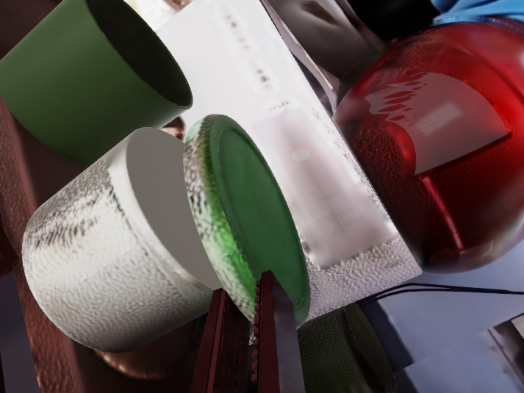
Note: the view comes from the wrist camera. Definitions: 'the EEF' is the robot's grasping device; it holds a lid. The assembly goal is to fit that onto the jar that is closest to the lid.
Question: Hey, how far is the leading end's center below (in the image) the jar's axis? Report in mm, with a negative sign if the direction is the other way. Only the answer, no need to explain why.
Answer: 21.6

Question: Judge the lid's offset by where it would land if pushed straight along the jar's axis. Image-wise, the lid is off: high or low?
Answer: Low

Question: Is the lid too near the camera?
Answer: Yes

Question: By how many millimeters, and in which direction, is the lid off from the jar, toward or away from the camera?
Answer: 9.7 mm toward the camera

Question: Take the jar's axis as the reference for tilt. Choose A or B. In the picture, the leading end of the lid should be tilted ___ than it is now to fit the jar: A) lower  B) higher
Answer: A
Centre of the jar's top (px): [200, 206]
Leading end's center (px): [246, 222]
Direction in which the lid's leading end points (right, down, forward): [-0.90, 0.38, 0.21]
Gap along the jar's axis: 22.5 mm
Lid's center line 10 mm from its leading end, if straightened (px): [261, 212]
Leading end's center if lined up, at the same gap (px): [230, 186]
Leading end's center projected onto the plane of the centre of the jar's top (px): [214, 242]
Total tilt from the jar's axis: 9 degrees
